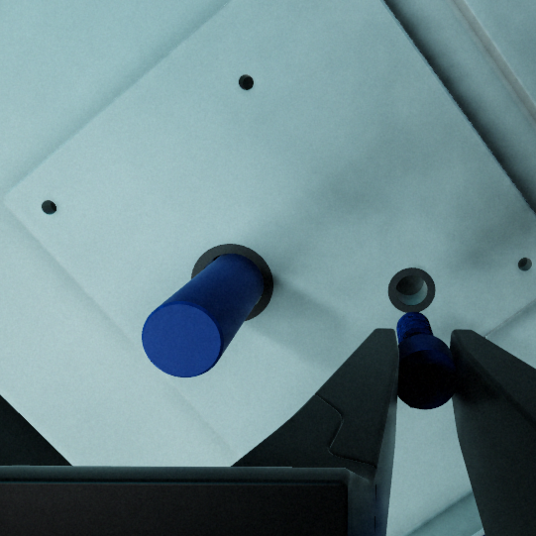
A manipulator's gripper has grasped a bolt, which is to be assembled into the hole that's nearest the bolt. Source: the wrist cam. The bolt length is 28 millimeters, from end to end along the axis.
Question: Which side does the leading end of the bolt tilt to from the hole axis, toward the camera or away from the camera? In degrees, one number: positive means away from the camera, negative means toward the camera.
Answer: 0

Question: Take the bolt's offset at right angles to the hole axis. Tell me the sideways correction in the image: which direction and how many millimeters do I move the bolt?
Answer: Right, 2.1 mm

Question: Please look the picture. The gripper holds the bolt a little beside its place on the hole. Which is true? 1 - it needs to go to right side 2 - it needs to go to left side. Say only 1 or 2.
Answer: 1

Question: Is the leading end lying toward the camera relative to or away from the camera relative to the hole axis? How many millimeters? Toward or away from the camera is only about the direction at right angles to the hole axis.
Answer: Away, 3.1 mm
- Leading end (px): (412, 326)
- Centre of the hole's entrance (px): (411, 290)
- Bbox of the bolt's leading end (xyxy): [396, 310, 429, 342]
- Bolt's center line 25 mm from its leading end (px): (424, 372)
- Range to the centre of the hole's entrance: 14.5 cm
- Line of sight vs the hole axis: 18 degrees
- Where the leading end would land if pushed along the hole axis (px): (407, 303)
